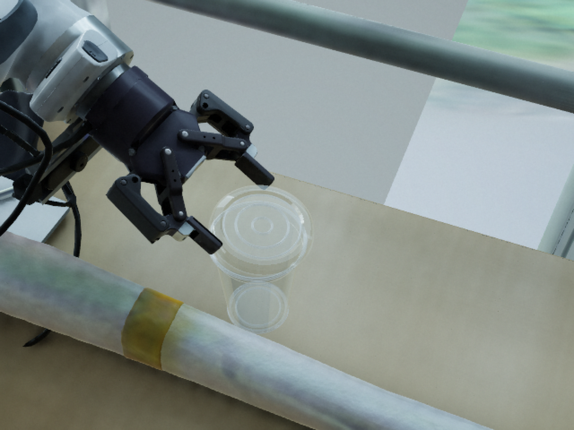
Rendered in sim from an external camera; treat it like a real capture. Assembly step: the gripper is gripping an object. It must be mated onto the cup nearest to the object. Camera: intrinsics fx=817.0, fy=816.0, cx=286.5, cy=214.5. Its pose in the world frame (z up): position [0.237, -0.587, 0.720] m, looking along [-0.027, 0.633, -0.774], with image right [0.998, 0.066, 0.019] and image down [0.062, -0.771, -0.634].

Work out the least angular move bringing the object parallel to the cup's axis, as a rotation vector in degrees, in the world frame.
[-3, -6, 0]

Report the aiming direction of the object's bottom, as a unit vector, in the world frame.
[-0.10, 0.05, -0.99]

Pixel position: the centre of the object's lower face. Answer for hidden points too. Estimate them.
x=261, y=230

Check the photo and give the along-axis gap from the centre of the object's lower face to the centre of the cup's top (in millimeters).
13.7

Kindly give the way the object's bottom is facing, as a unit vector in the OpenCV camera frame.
[-0.11, 0.58, 0.80]

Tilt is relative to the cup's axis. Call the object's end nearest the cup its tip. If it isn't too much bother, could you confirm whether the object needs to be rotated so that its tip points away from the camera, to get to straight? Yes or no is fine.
No

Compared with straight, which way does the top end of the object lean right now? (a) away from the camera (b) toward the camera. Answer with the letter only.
b

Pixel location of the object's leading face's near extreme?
x=261, y=276

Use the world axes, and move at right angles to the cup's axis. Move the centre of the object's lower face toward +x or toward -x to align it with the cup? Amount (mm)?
4.3 mm -x

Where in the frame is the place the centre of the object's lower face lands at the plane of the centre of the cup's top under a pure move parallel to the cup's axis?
x=261, y=239

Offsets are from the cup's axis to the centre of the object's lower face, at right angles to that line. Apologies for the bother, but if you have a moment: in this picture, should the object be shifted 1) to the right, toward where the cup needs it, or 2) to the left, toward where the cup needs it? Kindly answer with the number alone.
2

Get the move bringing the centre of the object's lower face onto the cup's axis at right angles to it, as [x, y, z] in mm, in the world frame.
[-4.3, 1.3, 0.0]

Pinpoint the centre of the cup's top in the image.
x=257, y=238

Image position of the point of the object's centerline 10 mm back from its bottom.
x=262, y=224

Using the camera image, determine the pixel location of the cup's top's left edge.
x=206, y=239
